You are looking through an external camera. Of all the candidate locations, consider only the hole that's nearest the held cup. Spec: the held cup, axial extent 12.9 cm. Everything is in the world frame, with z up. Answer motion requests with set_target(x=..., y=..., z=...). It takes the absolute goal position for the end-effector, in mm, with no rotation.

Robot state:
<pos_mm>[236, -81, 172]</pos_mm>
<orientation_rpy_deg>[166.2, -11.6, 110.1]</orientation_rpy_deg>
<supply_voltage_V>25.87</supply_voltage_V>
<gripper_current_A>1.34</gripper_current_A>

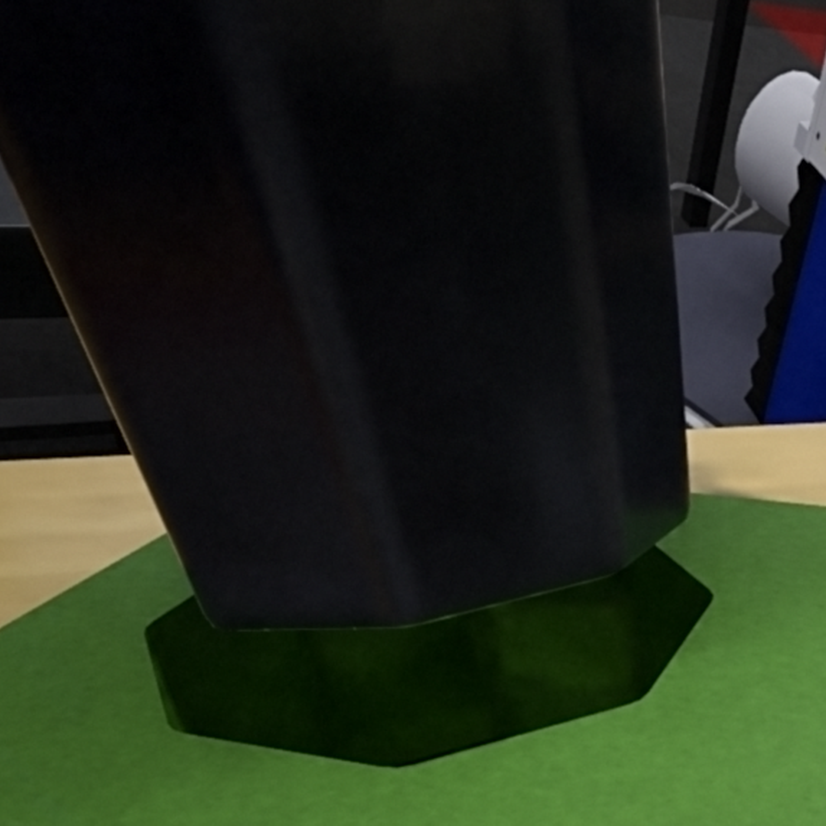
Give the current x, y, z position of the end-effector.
[236, -81, 172]
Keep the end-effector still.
set_target(x=236, y=-81, z=172)
